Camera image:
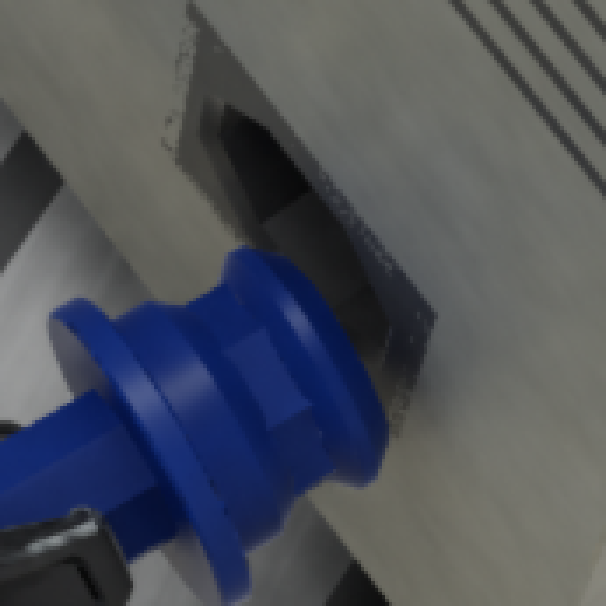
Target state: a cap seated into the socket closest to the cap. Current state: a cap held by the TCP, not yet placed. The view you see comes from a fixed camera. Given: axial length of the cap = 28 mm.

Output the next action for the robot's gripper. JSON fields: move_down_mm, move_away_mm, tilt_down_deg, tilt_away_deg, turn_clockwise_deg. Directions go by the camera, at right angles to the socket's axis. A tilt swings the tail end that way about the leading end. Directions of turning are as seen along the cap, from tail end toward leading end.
{"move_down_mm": -8.0, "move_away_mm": 3.0, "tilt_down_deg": 5, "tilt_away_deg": -5, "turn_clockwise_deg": 0}
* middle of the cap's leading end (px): (333, 349)
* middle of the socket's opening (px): (295, 229)
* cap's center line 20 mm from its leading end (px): (74, 498)
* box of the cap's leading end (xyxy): [266, 237, 400, 460]
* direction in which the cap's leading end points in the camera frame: [0.86, -0.49, 0.17]
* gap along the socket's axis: 3 mm
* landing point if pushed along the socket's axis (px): (373, 321)
